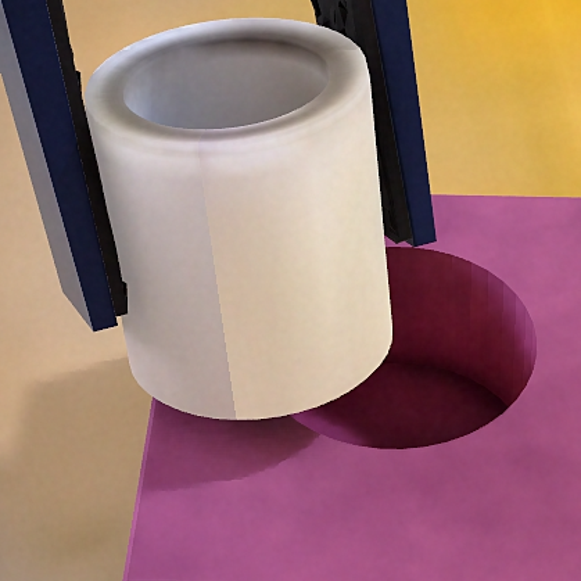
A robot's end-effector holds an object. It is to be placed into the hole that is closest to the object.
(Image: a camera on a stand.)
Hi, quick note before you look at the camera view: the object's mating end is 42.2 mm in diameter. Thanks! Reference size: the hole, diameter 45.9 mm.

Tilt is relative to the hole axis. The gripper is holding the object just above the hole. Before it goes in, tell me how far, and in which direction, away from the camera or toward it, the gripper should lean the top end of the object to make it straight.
13 degrees, toward the camera

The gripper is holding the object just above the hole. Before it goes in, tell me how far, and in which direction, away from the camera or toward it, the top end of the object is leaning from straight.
13 degrees, away from the camera

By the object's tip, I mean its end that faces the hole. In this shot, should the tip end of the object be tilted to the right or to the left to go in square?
It should be tilted to the left.

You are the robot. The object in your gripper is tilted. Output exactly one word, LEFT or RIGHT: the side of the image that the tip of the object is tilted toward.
RIGHT

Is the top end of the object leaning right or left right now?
Left

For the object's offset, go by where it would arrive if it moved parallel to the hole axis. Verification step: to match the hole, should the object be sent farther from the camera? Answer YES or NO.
YES

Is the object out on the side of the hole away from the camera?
No

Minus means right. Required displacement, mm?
-22 mm

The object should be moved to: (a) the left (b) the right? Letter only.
b
